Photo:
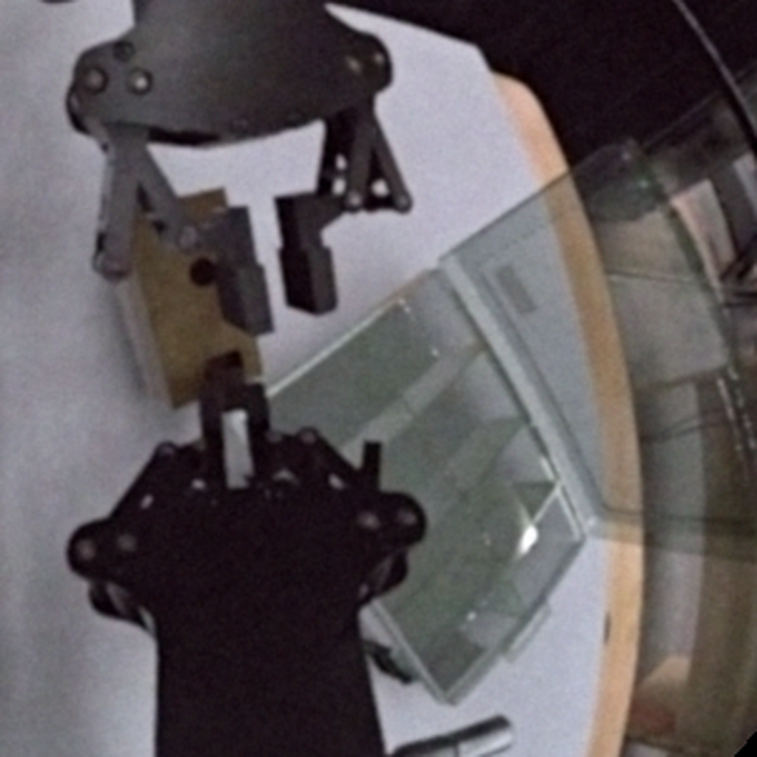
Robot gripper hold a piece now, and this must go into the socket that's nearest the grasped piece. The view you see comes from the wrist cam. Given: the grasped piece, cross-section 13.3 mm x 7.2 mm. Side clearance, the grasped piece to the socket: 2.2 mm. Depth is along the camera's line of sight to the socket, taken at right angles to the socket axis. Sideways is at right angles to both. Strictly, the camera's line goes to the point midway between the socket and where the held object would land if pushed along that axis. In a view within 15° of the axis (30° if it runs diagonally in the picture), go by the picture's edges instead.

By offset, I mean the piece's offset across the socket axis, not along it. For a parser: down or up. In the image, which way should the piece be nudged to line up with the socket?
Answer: up
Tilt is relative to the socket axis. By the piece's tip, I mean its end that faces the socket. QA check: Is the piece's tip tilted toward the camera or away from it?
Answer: The tip is tilted 16° away from the camera.
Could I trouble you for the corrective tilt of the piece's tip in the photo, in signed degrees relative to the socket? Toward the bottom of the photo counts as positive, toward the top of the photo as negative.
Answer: +22°
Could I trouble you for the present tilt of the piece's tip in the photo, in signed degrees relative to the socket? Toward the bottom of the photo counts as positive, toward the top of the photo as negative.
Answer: -22°
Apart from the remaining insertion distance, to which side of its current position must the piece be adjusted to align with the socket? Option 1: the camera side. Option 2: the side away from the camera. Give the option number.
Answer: 2
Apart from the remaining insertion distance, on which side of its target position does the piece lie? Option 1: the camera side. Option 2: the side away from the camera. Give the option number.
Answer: 1
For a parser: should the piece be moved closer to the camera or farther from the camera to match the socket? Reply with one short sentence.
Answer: It should be moved farther from the camera.
